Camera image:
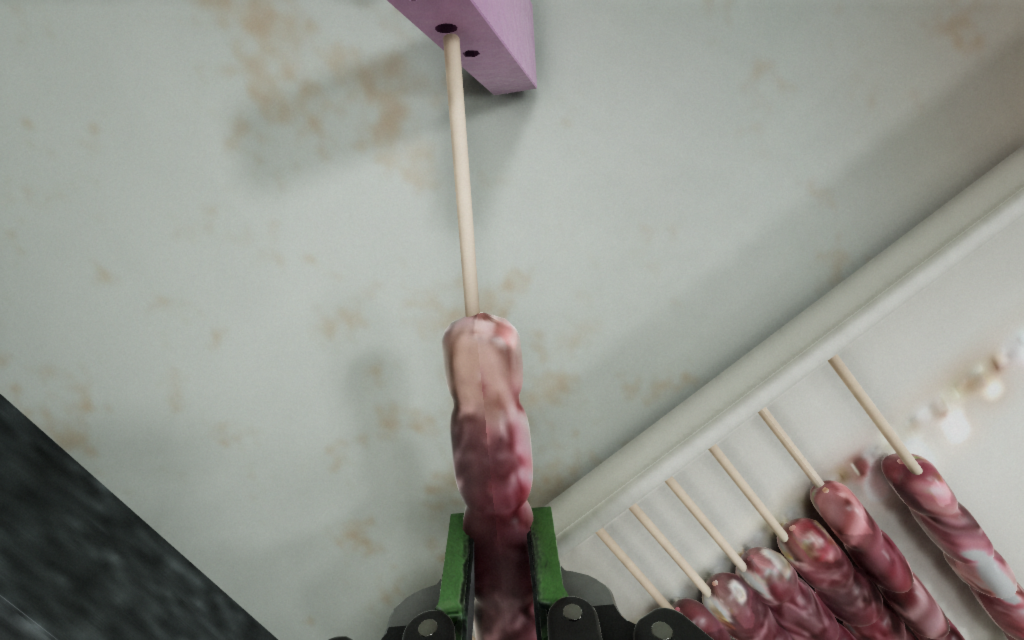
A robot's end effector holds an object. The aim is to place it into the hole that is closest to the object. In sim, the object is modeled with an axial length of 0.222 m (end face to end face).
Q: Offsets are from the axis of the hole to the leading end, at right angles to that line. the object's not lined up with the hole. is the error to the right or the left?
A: to the right
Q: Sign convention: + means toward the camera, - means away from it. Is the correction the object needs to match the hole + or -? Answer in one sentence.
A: The correction is +.
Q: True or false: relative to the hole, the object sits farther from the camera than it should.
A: True
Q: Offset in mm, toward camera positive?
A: -2 mm
